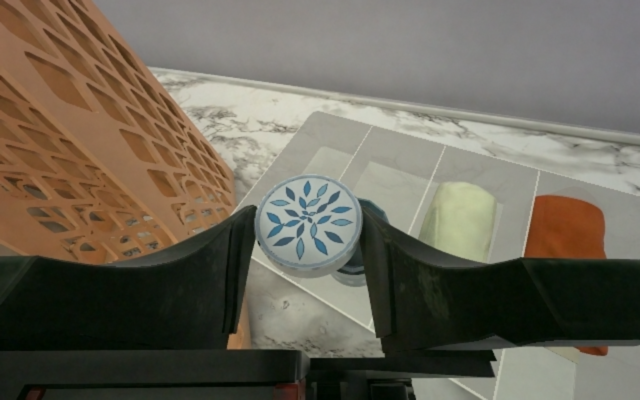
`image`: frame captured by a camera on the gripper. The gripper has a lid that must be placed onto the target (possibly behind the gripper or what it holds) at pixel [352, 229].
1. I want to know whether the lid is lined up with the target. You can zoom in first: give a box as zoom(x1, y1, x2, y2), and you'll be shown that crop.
zoom(220, 140, 430, 350)
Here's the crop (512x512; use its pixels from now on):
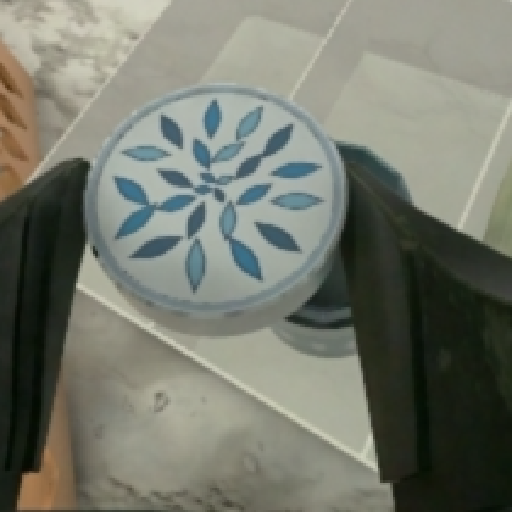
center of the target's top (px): [322, 218]
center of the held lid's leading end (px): [219, 213]
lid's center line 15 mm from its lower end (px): [214, 186]
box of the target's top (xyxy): [231, 139, 417, 311]
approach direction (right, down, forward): [0.15, 0.49, 0.86]
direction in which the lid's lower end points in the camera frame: [0.05, 0.54, 0.84]
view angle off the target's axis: 23 degrees
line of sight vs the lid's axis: 27 degrees
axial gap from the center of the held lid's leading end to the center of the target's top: 27.7 mm
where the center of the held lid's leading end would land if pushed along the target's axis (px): [237, 249]
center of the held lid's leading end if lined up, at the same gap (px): [318, 178]

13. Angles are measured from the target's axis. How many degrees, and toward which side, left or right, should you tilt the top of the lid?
6 degrees, left

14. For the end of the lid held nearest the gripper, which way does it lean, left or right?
right

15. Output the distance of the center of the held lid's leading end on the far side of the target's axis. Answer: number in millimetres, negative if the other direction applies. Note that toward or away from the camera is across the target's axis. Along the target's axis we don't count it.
-2.6

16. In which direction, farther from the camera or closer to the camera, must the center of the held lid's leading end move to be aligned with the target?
farther
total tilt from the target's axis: 6 degrees
